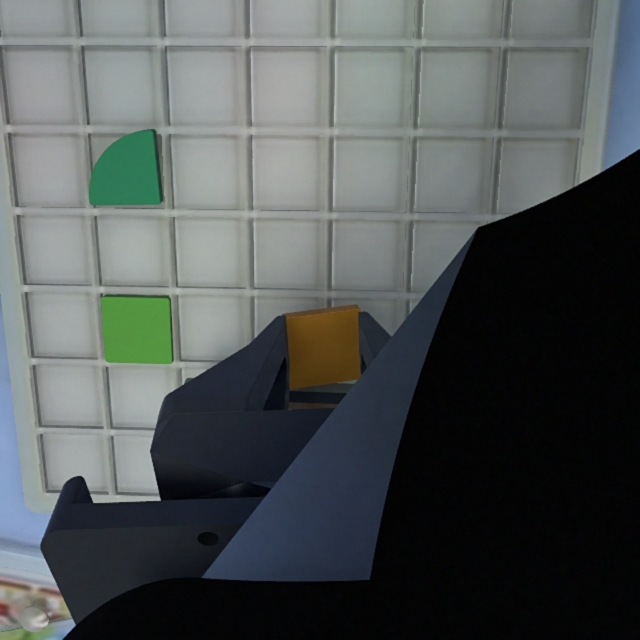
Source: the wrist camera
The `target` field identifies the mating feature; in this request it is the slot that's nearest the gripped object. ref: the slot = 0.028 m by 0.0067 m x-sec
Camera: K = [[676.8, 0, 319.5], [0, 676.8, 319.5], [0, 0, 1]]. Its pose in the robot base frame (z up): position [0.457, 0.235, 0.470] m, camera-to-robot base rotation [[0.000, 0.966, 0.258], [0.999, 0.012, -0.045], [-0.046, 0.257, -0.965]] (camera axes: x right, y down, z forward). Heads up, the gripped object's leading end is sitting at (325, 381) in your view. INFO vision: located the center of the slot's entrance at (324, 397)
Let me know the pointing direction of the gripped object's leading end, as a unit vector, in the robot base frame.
[0.98, 0.06, -0.16]

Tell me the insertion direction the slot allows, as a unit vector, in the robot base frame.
[0.98, -0.01, -0.22]

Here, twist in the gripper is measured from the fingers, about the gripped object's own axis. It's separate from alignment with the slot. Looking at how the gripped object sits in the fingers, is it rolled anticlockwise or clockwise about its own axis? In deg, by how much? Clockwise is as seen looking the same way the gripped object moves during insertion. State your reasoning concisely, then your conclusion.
Across its leading end, its midline runs from (288, 386) to (363, 375)
Square in the fingers, that would run from (287, 383) to (364, 379)
So it's rolled about 10° anticlockwise
Answer: anticlockwise, 10°

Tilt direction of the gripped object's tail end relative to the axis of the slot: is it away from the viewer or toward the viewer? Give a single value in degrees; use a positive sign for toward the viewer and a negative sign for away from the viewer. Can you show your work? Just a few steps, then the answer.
Leading end at (325, 381)
20 mm back along its center line: (322, 327)
If it were straight, that would be at (326, 329)
The difference has a component of 1.7 px away from the viewer
At about 1.45 px/mm, that's 1.7 / 1.45 = 1.2 mm
Its tail end leans asin(1.2 / 20) = 3° that way, so its leading end points toward the viewer
Answer: -3

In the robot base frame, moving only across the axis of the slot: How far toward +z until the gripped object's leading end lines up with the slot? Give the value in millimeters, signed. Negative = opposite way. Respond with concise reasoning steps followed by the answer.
Move to the right ≈ -0.5 mm, along [0.01, 1.00, -0.04]
Move away from the viewer ≈ -6.9 mm, along [-0.22, -0.03, -0.98]
z: -0.5 × -0.04 + -6.9 × -0.98 = 6.8 mm
Answer: 6.8

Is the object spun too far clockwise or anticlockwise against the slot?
anticlockwise

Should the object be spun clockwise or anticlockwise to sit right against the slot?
clockwise

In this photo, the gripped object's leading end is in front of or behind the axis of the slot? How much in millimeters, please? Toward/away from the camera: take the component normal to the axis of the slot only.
behind, 6.9 mm

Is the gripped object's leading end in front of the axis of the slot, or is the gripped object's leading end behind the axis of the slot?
behind

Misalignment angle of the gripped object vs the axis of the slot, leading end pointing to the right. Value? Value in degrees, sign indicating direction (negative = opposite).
4

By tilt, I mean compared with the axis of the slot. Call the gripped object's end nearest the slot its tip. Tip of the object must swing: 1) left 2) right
1

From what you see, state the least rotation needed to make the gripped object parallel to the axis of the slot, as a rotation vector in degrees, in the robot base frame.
[-1, 3, -4]

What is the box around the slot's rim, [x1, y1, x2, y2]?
[281, 390, 366, 405]

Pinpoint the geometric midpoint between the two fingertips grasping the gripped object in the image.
(323, 330)

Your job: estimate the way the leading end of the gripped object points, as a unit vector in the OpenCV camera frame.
[0.07, 0.91, 0.41]

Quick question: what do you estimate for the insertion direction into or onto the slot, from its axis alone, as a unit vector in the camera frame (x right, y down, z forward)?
[0.00, 0.89, 0.46]

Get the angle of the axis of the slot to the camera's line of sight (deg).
56°

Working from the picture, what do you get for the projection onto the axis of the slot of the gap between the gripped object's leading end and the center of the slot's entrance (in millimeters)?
2.1 mm

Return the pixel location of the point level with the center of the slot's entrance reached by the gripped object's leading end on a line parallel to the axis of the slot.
(325, 386)

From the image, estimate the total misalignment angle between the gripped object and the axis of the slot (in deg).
5°
